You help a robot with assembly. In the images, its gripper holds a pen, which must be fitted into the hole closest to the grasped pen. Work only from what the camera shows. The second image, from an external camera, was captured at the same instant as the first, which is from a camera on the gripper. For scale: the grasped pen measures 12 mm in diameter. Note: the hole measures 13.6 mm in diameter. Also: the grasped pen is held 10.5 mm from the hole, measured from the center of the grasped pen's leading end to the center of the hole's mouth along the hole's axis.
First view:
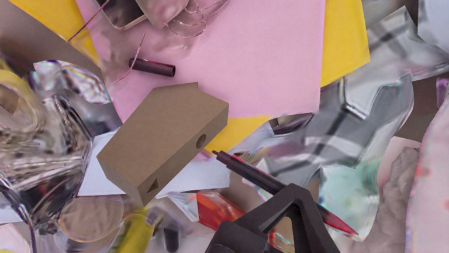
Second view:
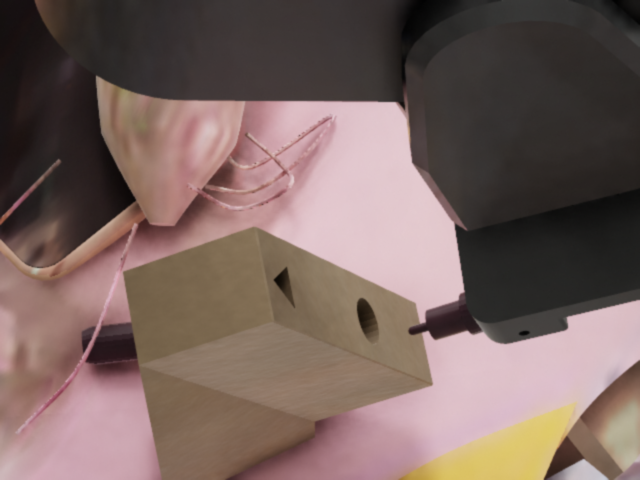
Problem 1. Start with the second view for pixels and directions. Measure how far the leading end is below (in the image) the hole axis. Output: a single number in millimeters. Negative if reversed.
6
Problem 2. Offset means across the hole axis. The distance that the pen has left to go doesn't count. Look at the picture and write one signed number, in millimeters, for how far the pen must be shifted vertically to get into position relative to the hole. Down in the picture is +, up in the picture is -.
-6 mm
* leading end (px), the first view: [212, 150]
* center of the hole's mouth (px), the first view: [201, 141]
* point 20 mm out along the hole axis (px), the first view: [221, 152]
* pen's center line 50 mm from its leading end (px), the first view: [266, 181]
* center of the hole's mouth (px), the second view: [368, 321]
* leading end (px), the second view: [408, 332]
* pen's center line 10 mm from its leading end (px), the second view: [441, 322]
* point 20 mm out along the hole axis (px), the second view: [433, 300]
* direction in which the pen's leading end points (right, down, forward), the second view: [-0.88, 0.29, 0.36]
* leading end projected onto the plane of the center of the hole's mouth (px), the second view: [374, 342]
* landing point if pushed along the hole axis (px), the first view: [202, 145]
